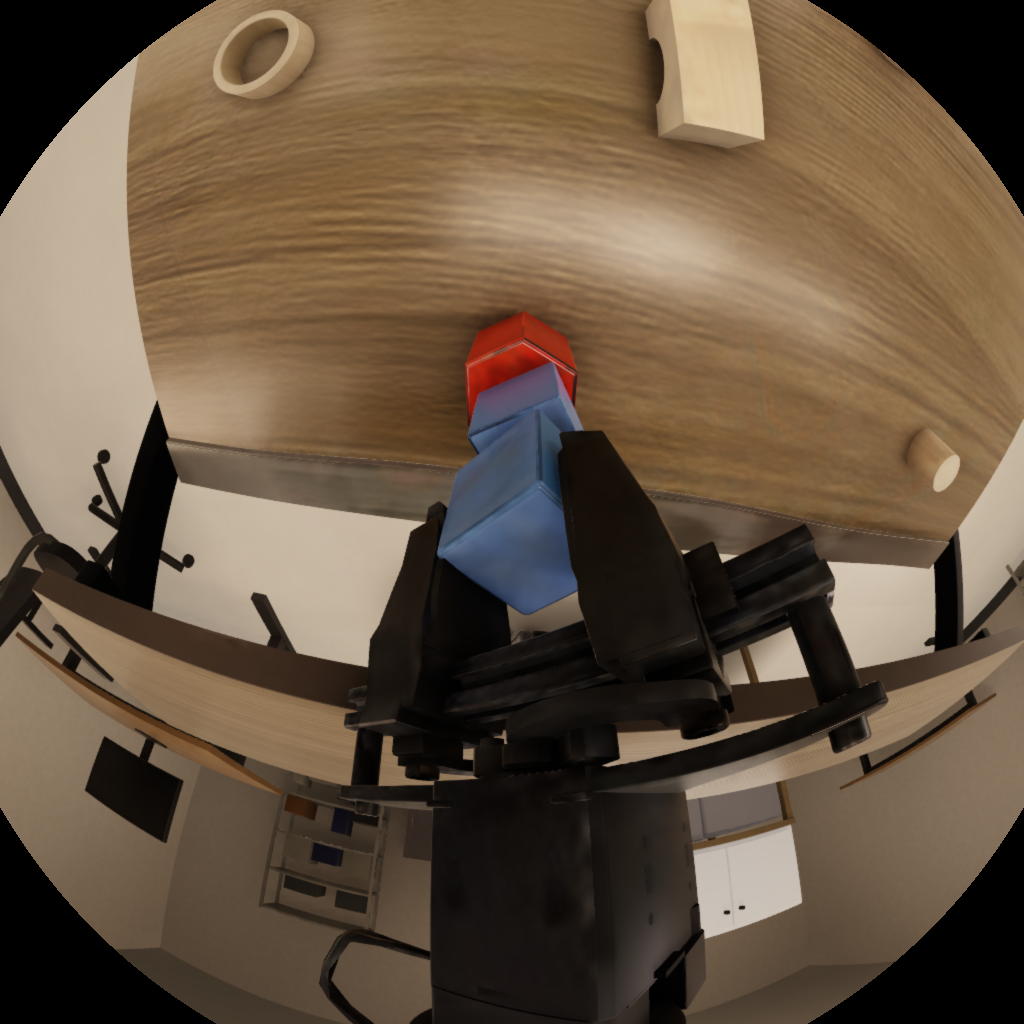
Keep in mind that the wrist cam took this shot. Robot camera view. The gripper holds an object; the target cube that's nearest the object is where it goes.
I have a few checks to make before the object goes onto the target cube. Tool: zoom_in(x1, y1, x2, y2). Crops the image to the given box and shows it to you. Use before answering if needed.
zoom_in(410, 340, 690, 620)
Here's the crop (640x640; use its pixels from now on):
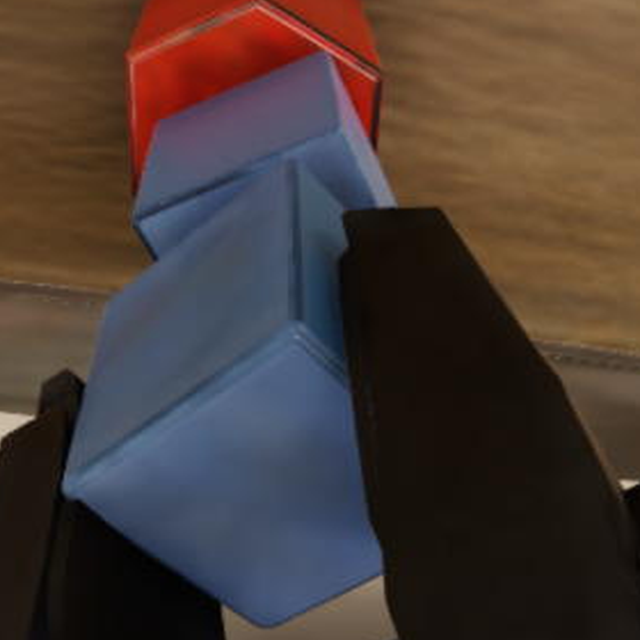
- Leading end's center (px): (279, 317)
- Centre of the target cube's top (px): (282, 272)
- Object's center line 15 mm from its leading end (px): (279, 403)
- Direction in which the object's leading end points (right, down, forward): [0.04, -0.65, 0.76]
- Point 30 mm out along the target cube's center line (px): (285, 439)
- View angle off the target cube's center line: 32.7 degrees

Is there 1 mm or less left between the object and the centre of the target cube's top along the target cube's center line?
No
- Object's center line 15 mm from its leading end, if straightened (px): (280, 402)
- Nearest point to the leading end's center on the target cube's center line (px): (283, 316)
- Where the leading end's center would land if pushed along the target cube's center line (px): (278, 273)

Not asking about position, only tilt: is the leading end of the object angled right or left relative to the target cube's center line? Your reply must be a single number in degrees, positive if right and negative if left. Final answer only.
0.5

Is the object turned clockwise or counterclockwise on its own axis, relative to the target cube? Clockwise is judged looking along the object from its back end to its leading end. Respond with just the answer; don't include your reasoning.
Counterclockwise

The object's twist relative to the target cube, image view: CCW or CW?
CCW

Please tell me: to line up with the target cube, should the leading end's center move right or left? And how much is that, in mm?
Right, 0.5 mm

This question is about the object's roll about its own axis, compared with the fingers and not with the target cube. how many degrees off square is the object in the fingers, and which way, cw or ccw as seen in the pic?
7.0° ccw

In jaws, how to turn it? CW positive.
+7.0°
